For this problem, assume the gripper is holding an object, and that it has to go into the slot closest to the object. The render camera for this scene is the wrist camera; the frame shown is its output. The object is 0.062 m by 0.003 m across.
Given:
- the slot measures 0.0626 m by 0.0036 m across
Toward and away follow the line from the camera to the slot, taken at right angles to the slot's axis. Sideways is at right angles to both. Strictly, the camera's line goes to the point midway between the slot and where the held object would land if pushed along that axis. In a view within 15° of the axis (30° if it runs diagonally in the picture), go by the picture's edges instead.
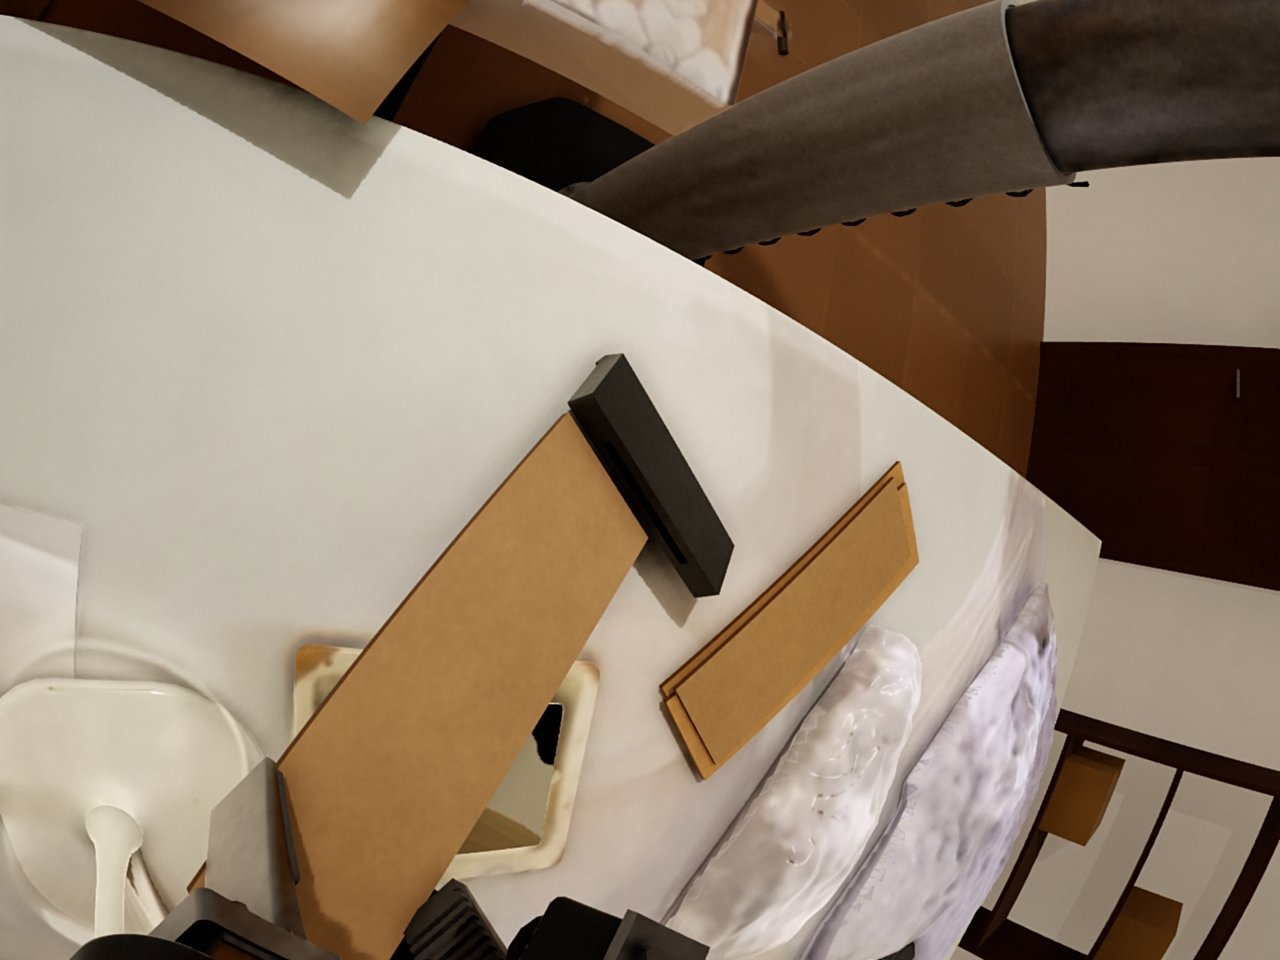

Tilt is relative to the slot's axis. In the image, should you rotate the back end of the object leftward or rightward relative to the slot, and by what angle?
Rightward, 4.2°
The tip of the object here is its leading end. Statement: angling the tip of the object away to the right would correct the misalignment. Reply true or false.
false
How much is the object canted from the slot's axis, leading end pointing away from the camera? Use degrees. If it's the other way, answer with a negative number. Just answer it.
-5.2
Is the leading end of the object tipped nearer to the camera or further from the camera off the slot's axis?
nearer
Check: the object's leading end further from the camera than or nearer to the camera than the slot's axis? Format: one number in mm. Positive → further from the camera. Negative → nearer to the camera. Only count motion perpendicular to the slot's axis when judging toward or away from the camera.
-3.7
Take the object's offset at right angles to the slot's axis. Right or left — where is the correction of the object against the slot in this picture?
Right
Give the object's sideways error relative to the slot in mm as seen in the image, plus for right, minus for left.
-18.4 mm
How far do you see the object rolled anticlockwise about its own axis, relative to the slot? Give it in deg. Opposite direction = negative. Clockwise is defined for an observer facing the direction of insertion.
-1.1
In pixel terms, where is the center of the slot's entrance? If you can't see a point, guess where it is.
(647, 506)
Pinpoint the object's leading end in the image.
(607, 478)
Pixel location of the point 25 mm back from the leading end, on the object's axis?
(576, 523)
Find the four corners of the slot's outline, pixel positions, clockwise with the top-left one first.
(602, 443), (610, 441), (687, 562), (680, 564)
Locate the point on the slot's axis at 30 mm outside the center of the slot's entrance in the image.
(620, 561)
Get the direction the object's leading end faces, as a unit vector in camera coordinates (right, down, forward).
[0.42, -0.63, 0.66]
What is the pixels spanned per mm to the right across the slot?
2.6
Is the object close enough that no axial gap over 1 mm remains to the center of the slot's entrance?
yes
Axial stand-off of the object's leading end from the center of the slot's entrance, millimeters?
0.7 mm
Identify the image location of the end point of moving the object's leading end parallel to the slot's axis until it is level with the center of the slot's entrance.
(608, 477)
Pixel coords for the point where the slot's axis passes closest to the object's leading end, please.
(647, 507)
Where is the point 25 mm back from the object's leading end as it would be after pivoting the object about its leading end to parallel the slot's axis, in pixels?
(582, 522)
